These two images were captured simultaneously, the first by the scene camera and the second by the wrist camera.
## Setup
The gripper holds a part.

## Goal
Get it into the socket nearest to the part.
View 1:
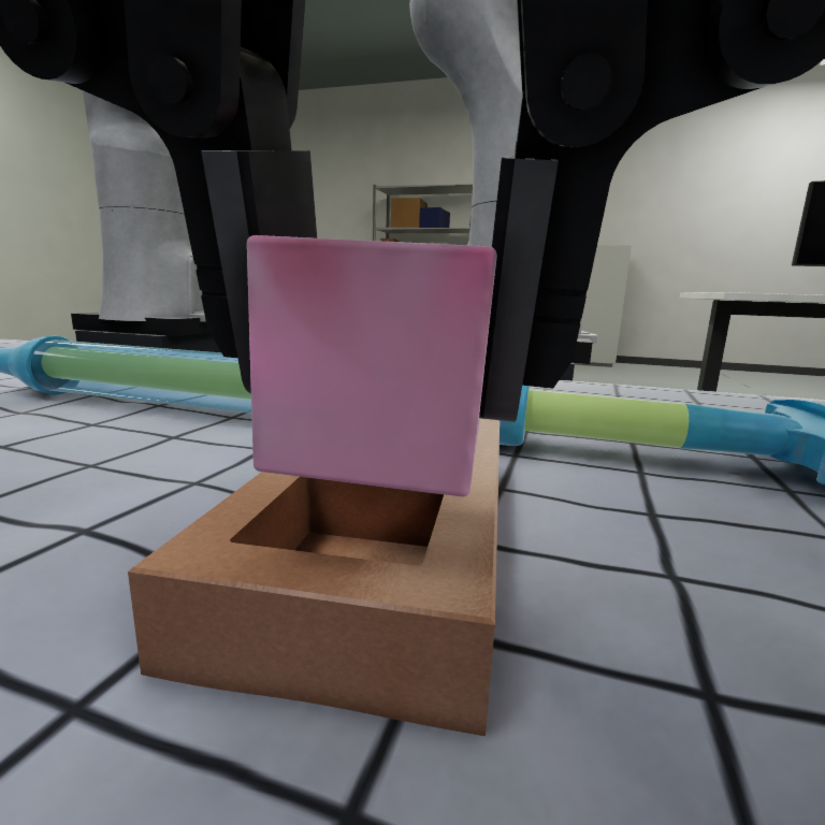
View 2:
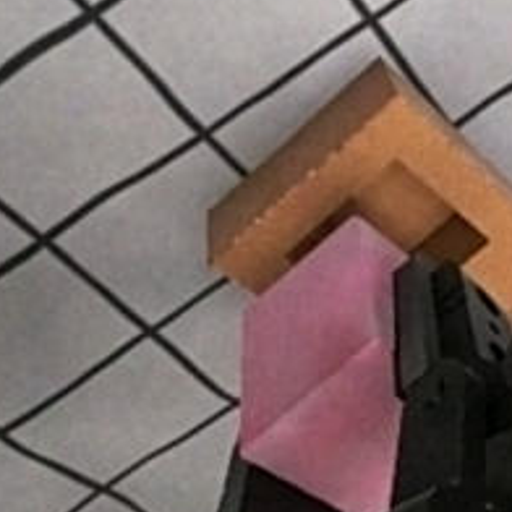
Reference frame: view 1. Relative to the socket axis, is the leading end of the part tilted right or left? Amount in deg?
Left, 1°
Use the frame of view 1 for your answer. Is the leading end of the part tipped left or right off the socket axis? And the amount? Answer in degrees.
Left, 1°
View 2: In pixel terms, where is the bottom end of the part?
(354, 303)
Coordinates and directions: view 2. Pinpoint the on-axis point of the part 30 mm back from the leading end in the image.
(375, 421)
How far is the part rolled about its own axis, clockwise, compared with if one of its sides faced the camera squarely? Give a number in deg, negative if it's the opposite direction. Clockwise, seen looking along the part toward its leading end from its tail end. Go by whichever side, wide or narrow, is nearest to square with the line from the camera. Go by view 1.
12
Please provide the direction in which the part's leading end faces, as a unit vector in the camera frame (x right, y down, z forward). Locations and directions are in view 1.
[-0.06, 0.96, 0.28]
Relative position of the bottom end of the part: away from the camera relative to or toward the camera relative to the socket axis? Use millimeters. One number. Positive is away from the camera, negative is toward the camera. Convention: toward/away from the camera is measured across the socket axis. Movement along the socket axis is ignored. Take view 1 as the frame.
-10
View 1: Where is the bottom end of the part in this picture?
(383, 446)
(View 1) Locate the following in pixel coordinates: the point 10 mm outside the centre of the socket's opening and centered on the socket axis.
(353, 463)
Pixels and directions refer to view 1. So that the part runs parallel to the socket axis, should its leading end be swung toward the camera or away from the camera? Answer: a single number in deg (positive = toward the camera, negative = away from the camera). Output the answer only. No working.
2
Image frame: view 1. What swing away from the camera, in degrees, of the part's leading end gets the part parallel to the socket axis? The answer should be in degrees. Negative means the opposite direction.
-2
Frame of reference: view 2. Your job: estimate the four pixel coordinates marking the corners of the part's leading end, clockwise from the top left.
(238, 310), (355, 211), (462, 297), (353, 385)
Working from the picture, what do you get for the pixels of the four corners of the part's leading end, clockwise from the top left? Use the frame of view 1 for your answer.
(250, 472), (328, 411), (479, 427), (469, 501)
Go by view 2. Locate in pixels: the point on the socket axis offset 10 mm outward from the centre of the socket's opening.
(399, 276)
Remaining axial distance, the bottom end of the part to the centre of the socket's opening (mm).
17 mm
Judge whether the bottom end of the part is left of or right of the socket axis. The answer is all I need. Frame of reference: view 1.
Right
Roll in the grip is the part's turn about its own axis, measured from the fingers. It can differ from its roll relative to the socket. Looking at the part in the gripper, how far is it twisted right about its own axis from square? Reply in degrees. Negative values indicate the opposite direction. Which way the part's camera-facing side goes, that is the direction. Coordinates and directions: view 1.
0
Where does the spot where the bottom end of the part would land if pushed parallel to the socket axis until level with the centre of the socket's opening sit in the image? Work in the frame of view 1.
(382, 531)
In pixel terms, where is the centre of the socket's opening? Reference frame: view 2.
(390, 248)
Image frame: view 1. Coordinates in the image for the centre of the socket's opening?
(353, 508)
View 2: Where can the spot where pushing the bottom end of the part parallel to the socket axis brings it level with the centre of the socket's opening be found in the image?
(341, 252)
